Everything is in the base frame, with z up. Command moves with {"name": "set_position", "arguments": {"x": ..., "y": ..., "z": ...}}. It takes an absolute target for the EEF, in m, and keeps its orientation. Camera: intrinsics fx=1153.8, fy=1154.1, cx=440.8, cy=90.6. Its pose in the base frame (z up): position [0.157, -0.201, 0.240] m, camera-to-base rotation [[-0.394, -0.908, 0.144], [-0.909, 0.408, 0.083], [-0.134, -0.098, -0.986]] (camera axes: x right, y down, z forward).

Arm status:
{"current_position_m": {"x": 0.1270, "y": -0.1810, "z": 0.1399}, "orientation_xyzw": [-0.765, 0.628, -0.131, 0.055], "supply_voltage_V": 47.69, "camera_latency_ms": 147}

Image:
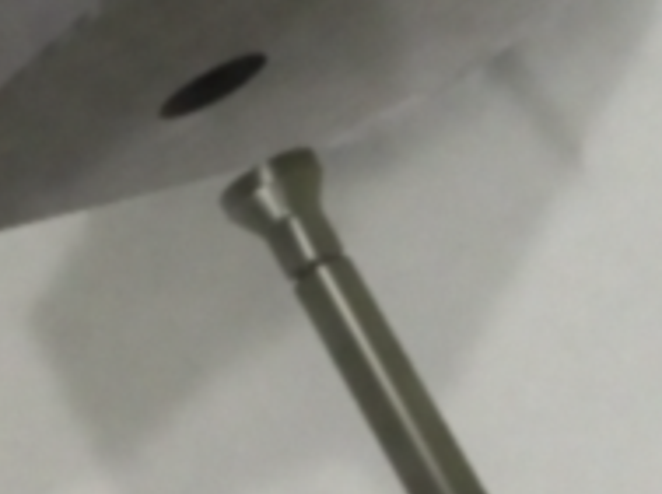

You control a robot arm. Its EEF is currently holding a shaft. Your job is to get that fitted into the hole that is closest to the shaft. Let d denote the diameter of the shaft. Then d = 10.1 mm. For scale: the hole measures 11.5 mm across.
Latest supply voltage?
47.69 V
